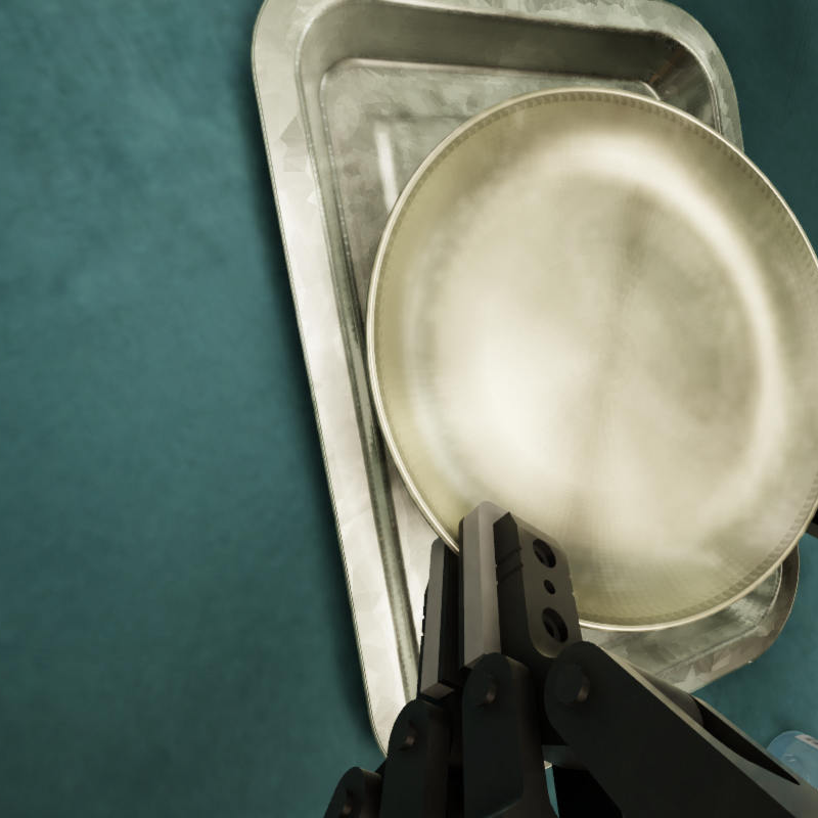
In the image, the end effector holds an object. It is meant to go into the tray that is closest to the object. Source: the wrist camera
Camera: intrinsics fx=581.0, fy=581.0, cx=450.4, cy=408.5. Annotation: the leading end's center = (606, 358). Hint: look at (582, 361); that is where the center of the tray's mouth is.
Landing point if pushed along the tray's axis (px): (538, 369)

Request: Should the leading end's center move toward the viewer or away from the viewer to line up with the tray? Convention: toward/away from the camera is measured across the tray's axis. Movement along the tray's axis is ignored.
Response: Away

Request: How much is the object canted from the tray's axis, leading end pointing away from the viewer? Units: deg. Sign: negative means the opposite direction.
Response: +6

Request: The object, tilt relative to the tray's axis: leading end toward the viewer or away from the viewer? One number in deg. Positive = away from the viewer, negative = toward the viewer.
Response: +6
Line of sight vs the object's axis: 34°
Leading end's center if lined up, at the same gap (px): (655, 350)
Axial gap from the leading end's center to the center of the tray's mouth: 34.0 mm
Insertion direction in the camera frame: [-0.41, 0.02, 0.91]
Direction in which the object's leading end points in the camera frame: [-0.30, 0.11, 0.95]

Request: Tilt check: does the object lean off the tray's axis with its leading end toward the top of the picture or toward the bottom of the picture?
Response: Down

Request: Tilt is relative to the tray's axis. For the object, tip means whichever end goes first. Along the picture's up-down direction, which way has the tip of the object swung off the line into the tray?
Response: Downward
